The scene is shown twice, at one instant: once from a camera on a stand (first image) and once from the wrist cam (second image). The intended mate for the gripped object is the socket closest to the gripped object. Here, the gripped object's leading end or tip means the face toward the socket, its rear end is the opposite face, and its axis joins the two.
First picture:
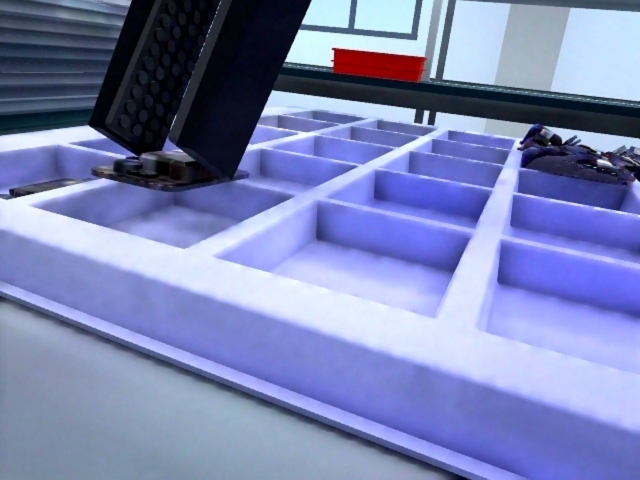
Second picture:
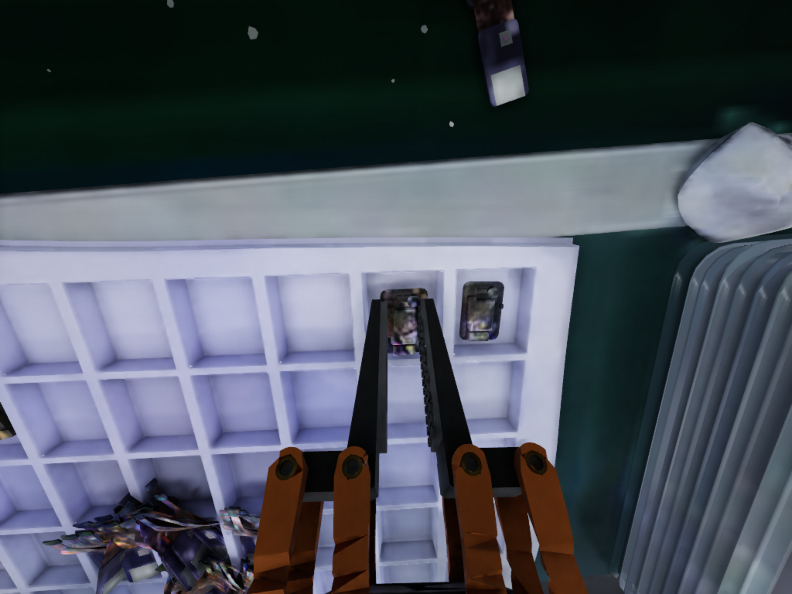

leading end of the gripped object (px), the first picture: (177, 175)
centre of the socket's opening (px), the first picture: (177, 199)
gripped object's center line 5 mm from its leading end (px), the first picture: (178, 157)
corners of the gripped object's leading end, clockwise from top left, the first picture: (83, 173), (182, 162), (254, 176), (170, 193)
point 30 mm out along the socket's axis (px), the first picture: (177, 87)
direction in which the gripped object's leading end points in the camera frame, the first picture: [-0.13, 0.95, 0.28]
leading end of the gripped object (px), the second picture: (404, 321)
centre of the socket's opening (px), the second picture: (403, 317)
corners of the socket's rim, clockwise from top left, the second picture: (361, 272), (444, 269), (442, 357), (366, 360)
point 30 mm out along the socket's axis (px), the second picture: (408, 337)
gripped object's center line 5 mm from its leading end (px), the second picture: (405, 325)
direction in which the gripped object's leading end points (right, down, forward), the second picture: [-0.04, -0.33, 0.94]
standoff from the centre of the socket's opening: 7 mm
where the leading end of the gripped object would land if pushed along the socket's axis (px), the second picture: (403, 317)
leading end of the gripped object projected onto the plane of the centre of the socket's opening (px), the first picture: (177, 199)
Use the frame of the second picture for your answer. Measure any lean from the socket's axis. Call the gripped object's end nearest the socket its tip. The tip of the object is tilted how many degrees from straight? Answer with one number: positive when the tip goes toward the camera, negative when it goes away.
+4°
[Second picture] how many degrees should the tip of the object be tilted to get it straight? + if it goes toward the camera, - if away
-4°
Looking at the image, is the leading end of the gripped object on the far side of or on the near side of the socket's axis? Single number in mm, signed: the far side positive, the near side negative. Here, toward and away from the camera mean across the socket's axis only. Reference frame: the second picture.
0
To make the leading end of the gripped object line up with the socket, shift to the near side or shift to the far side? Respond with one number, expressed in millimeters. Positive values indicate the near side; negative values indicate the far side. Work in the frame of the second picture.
0
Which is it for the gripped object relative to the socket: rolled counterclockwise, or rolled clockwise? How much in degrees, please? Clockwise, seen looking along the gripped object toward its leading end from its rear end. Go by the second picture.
counterclockwise, 1 deg
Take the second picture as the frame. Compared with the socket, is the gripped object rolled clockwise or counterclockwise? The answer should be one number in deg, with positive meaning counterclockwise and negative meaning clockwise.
+1
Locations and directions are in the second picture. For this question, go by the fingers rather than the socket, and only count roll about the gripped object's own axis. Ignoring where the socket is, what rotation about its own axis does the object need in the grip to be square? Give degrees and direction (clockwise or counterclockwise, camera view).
2° clockwise
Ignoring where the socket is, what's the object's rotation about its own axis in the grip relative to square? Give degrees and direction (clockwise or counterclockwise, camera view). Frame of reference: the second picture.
2° counterclockwise
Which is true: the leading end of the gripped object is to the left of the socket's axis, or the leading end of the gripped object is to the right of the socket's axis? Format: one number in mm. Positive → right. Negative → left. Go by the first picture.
0
